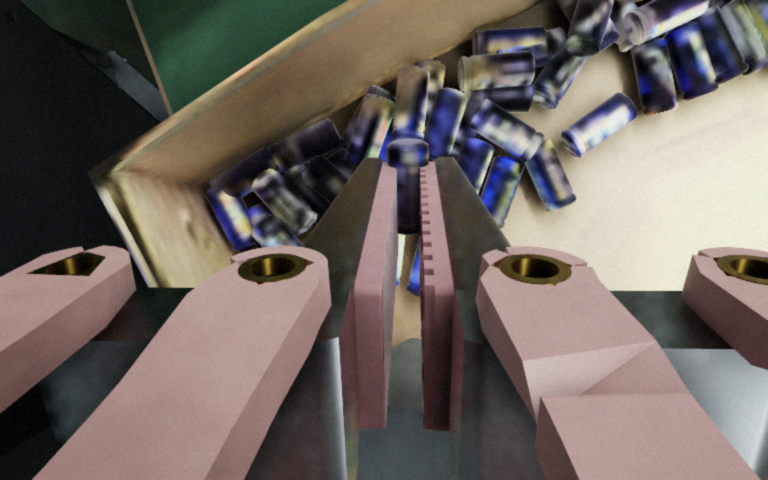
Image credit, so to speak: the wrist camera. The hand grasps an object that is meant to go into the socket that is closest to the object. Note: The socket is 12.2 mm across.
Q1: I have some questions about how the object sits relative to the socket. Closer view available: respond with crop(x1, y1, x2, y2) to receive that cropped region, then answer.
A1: crop(190, 70, 600, 480)
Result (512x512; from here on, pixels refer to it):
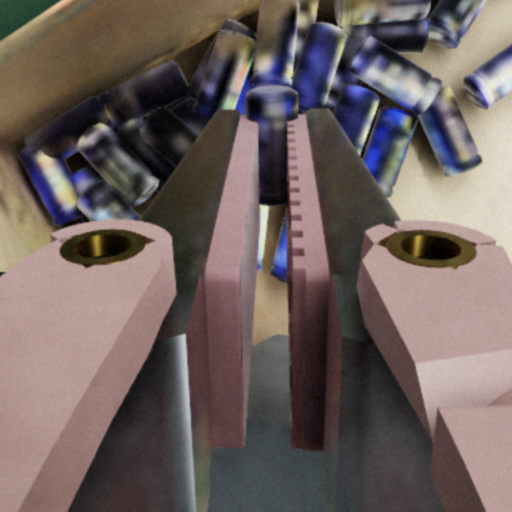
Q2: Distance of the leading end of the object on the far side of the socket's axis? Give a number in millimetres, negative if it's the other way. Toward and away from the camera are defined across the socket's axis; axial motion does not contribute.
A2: 4.5
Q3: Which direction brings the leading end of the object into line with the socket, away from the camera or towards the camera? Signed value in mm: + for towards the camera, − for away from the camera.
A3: 4.5
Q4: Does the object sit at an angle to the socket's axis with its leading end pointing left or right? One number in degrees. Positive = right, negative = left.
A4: 0
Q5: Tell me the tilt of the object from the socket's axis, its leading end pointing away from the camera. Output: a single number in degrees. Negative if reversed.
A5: 19
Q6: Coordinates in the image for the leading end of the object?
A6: [273, 198]
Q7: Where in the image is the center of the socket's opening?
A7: [321, 397]
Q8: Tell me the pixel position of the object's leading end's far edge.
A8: [274, 189]
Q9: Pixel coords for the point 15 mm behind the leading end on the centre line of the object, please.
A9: [272, 110]
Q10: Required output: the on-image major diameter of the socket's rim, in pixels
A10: 75 px
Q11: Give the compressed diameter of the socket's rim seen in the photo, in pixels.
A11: 25 px
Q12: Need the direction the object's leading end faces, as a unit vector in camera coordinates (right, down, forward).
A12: [0.04, 0.92, 0.38]
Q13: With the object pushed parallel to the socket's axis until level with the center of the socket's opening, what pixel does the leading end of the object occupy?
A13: [276, 387]
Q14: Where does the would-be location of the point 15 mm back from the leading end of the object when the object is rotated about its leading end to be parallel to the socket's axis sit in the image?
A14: [272, 108]
